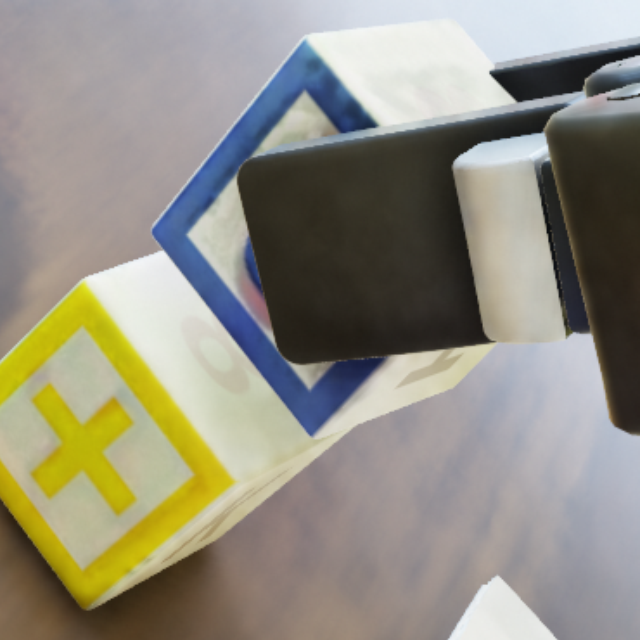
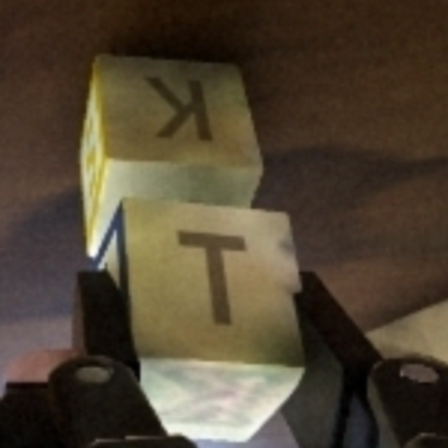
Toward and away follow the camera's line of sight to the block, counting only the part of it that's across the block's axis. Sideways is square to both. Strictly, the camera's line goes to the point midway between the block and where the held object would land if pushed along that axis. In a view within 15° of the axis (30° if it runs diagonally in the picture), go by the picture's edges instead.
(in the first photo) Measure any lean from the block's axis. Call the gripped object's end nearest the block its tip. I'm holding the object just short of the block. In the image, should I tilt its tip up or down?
Up

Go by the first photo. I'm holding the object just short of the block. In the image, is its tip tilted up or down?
Down

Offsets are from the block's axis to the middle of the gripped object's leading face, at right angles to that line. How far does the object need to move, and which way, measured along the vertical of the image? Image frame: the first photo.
2.5 mm toward the top

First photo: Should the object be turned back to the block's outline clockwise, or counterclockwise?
counterclockwise
